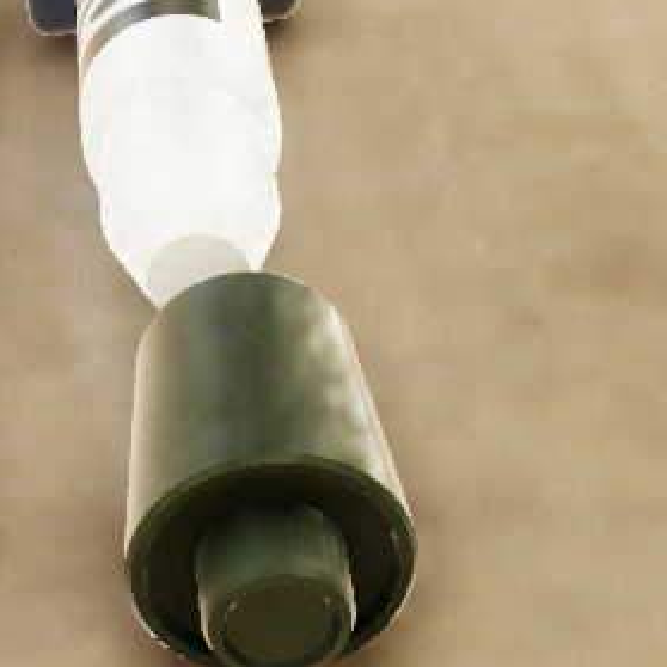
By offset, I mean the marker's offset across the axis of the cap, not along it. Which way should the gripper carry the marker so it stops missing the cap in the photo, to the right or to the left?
It should carry it to the right.
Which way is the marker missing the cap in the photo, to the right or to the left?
It's missing it to the left.
